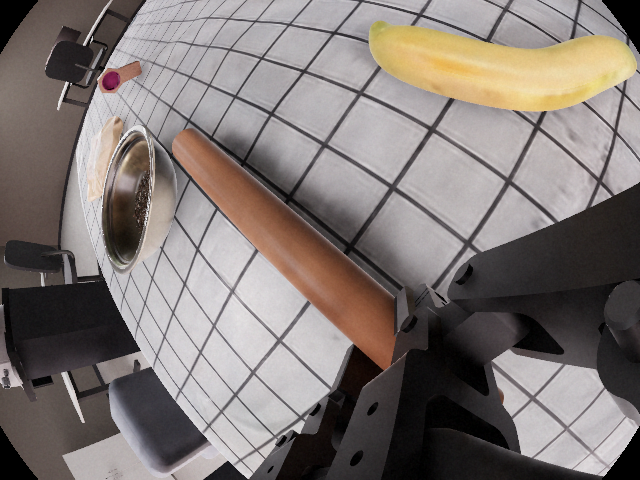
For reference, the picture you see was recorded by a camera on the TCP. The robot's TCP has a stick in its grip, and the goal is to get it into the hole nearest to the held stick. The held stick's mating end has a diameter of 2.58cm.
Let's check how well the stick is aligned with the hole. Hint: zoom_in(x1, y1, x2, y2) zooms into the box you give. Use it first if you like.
zoom_in(100, 0, 330, 230)
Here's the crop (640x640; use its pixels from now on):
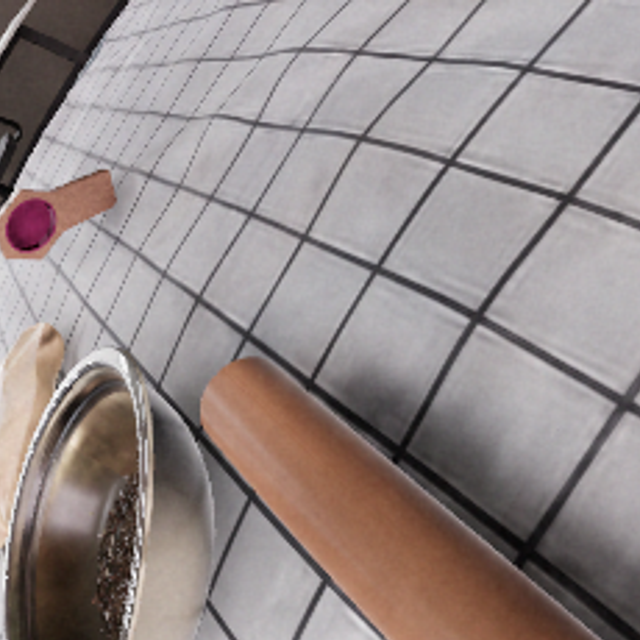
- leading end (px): x=243, y=401
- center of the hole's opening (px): x=31, y=225
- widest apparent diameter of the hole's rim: 53 px
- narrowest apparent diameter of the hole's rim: 43 px
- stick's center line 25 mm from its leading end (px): x=280, y=438

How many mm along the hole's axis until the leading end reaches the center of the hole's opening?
Unclear from nearly end-on: about 245 to 291 mm. A side view would settle it.
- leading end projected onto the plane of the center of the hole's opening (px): x=55, y=258

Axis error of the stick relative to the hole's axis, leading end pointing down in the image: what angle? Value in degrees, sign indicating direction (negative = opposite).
-1

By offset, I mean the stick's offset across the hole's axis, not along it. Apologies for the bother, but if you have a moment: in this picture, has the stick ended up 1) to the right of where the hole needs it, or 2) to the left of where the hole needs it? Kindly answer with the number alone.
1

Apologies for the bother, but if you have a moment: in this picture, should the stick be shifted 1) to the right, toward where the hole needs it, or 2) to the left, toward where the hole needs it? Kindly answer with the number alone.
2

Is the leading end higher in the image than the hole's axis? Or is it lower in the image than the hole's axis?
lower

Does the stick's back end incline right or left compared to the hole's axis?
left

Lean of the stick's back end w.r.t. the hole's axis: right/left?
left
